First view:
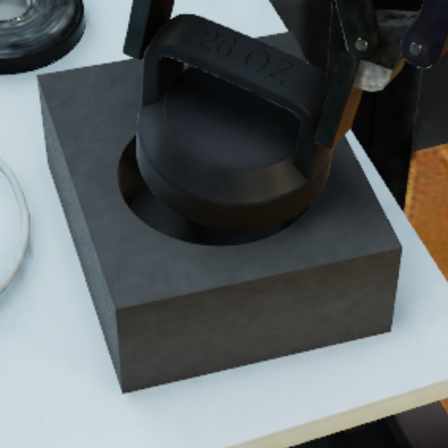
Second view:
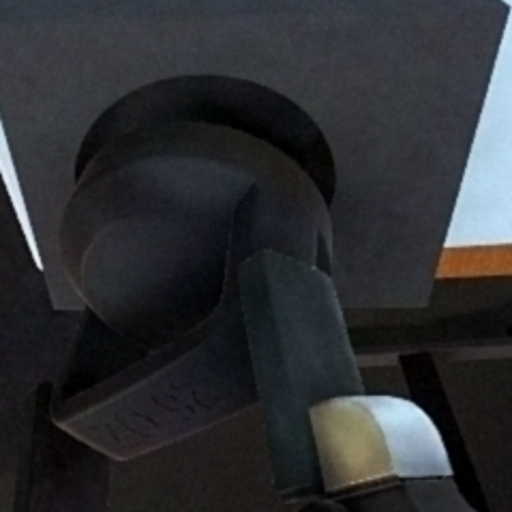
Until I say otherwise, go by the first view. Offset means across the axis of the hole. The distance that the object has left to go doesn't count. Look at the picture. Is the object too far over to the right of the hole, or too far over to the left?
right

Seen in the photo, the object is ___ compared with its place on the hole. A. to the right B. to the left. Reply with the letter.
A

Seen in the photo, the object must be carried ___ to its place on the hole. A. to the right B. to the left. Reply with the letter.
B

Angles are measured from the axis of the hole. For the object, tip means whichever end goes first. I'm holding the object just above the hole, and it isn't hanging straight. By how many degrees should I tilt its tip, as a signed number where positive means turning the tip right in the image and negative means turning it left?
3°

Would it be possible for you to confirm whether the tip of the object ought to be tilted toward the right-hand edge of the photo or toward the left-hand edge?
It ought to be tilted toward the right-hand edge.

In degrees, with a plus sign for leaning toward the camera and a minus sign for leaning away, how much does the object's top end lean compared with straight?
+7°

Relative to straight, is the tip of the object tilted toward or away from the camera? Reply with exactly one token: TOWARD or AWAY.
AWAY
